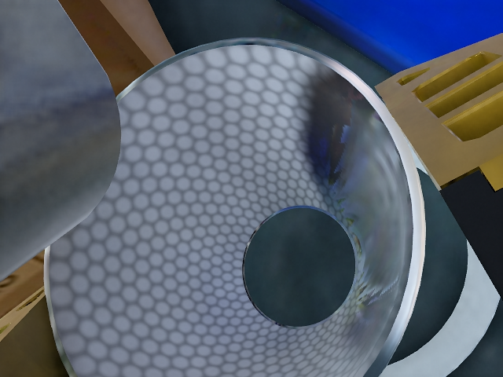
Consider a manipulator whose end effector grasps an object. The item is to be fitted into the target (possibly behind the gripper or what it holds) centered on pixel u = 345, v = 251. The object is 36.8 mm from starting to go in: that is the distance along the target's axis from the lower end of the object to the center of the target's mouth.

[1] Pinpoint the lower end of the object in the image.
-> (297, 265)

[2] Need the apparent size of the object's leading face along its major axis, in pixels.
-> 136

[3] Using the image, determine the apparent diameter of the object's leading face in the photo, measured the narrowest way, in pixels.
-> 126

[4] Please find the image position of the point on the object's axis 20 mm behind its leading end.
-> (263, 253)

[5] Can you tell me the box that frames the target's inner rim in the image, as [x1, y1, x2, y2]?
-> [237, 145, 472, 373]

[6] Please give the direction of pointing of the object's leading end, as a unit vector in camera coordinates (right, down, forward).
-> [0.43, 0.24, 0.87]

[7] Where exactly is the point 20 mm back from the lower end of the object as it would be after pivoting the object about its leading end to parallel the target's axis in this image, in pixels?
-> (268, 239)

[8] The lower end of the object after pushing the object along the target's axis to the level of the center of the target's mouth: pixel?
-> (336, 300)

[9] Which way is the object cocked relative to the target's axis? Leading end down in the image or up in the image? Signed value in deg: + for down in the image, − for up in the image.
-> -9

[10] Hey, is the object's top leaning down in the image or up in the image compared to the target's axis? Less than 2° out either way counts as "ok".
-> Down

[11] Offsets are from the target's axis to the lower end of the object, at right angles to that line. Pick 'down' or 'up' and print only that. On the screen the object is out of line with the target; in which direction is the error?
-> down

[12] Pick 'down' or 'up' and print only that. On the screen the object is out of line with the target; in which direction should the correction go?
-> up
